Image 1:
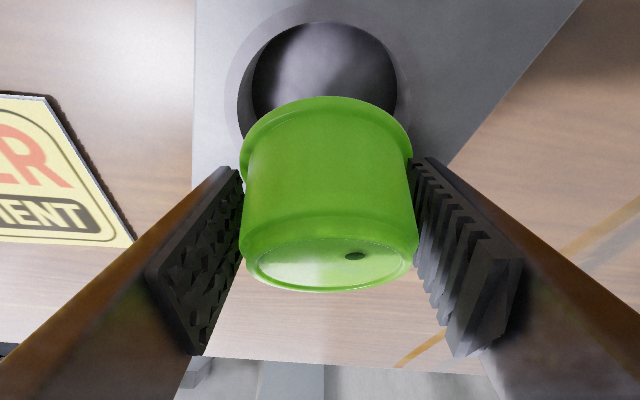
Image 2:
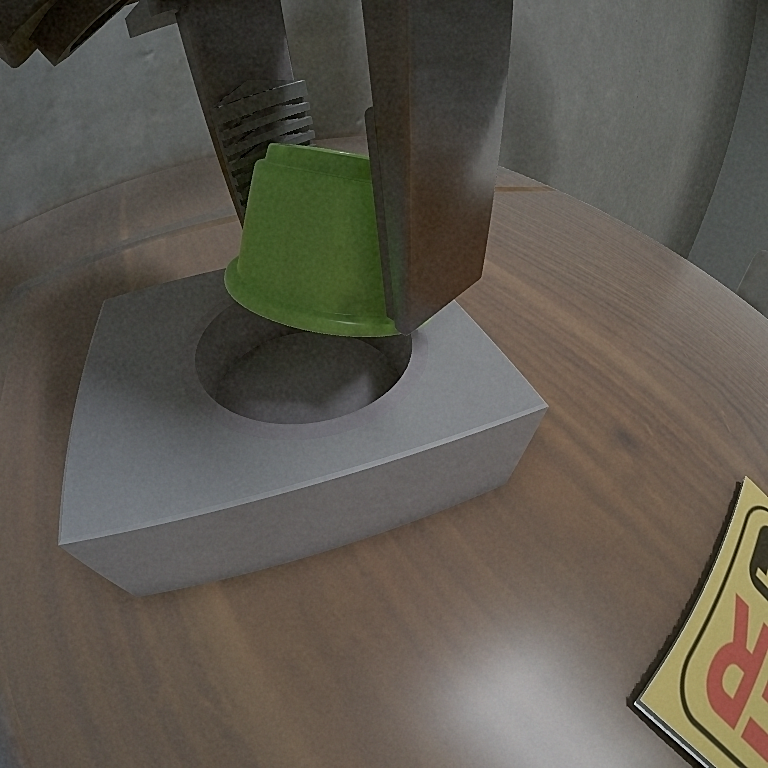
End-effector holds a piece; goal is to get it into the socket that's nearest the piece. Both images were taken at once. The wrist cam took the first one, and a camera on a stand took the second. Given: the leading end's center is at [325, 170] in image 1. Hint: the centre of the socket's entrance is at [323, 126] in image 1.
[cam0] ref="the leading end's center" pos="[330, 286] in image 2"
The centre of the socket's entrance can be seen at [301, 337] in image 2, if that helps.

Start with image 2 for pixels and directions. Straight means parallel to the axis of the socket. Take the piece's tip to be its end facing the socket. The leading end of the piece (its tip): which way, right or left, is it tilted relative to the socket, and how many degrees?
Left, 11°
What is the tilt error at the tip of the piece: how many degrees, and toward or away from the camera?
9° toward the camera
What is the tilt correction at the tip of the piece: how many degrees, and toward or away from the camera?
9° away from the camera
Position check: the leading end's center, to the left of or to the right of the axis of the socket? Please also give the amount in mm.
8 mm right
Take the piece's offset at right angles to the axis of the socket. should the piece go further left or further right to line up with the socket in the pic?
further left
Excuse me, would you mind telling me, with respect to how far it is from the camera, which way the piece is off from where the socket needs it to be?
Too far from the camera
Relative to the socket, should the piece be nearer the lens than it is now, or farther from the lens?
Nearer
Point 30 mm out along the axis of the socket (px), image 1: [321, 183]
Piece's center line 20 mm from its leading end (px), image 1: [327, 228]
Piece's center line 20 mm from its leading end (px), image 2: [346, 204]
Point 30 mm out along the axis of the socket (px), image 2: [292, 219]
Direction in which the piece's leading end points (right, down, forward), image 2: [-0.22, 0.81, 0.55]
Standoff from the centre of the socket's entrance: 10 mm
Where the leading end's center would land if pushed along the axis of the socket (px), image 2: [332, 321]
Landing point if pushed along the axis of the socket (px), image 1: [325, 153]
